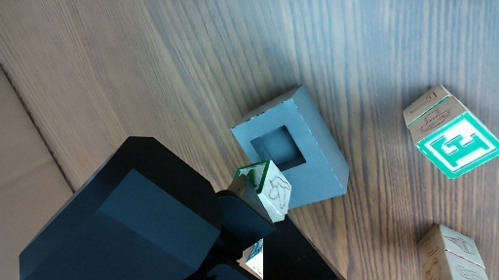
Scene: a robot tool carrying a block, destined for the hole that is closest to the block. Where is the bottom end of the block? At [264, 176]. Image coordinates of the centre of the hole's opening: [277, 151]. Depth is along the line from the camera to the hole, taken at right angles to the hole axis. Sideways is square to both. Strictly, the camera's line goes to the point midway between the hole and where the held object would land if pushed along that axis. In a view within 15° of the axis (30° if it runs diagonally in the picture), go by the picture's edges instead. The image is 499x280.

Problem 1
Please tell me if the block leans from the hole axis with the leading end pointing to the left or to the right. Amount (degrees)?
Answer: Left, 12°

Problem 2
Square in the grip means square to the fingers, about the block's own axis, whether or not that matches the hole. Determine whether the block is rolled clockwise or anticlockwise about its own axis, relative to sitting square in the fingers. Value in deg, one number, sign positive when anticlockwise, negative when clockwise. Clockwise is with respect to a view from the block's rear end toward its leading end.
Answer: -11

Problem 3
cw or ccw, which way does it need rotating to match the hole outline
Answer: ccw

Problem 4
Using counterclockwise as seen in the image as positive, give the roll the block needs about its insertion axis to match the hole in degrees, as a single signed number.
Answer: 4

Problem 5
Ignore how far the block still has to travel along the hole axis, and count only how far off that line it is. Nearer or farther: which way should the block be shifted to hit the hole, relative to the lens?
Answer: Nearer

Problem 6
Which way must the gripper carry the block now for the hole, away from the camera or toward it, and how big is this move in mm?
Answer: Toward the camera, 10.4 mm.

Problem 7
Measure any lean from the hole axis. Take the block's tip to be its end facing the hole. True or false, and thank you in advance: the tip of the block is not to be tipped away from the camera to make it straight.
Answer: False

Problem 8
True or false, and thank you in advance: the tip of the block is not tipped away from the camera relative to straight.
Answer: True
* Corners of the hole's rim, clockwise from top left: [249, 141], [284, 124], [307, 162], [270, 175]
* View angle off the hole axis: 32°
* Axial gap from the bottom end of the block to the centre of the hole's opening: 22.4 mm
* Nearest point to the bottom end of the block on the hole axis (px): [268, 165]
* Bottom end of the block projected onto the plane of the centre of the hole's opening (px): [273, 161]
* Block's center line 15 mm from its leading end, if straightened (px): [257, 188]
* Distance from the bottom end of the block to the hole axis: 10.5 mm
